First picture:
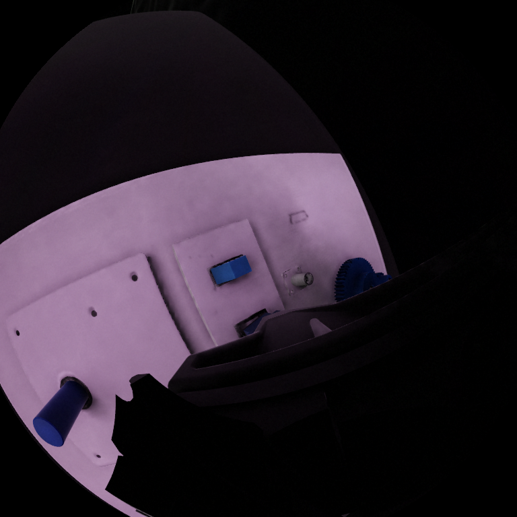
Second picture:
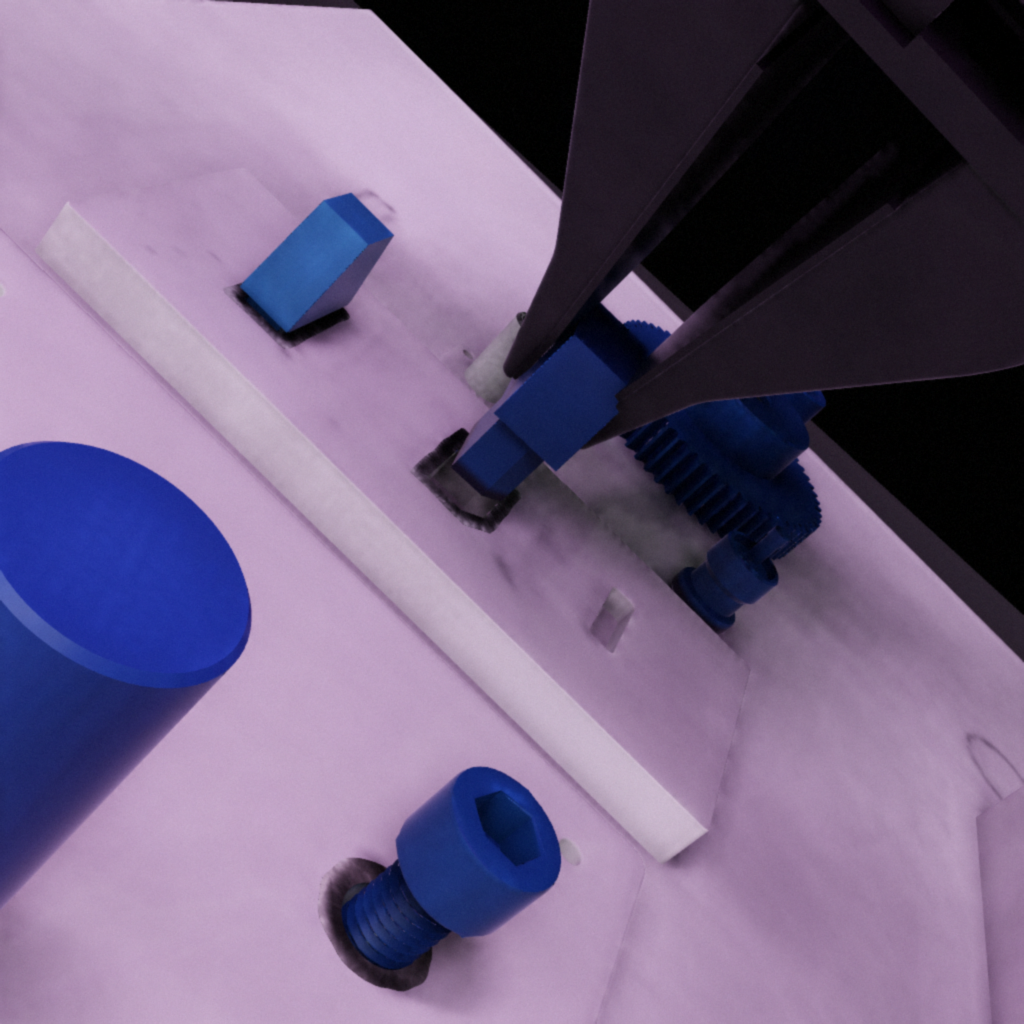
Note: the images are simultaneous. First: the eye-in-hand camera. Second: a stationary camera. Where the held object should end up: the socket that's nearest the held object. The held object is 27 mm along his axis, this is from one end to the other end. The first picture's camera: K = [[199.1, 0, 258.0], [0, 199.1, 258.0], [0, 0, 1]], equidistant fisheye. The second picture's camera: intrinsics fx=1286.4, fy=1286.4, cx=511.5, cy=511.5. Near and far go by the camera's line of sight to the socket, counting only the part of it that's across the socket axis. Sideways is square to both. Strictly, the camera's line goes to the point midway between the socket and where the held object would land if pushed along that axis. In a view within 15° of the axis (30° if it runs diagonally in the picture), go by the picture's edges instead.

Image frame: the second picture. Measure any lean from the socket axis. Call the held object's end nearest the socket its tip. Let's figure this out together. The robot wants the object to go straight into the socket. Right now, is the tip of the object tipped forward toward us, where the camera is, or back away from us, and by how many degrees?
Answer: Forward toward us, 2 degrees.

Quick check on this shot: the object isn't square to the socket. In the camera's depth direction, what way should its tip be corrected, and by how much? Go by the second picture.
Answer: Away from the camera, 2°
